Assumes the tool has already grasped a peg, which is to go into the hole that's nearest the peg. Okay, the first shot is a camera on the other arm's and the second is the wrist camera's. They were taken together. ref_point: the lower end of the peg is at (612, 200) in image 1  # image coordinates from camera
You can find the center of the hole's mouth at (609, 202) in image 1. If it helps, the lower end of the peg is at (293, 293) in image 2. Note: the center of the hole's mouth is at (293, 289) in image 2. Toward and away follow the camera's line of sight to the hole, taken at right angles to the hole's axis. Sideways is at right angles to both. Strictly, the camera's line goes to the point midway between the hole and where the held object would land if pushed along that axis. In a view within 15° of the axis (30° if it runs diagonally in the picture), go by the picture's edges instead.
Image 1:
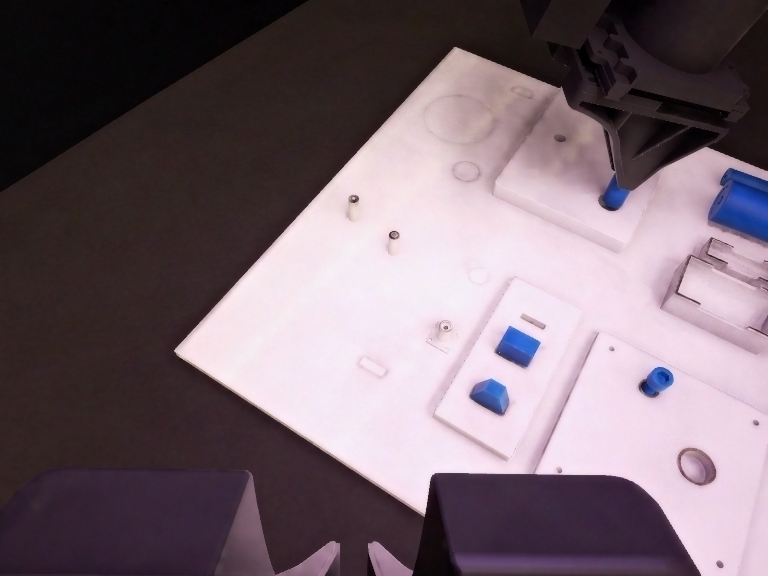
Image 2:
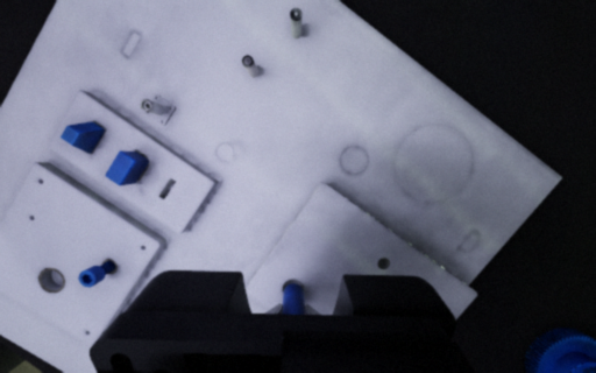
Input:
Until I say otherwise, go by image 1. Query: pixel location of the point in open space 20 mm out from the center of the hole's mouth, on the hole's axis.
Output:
(620, 183)
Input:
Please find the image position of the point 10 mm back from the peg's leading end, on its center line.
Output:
(617, 190)
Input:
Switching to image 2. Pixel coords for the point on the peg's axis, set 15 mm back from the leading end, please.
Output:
(293, 306)
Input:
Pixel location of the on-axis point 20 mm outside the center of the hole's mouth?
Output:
(292, 306)
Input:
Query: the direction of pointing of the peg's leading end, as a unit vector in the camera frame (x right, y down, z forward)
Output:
[0.00, -0.13, 0.99]
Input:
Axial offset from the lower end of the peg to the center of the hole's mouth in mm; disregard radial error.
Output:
1.8 mm
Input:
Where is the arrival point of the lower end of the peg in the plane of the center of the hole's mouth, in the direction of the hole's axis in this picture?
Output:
(293, 291)
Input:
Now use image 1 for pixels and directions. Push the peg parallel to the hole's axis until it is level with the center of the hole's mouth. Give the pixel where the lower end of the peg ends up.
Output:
(611, 201)
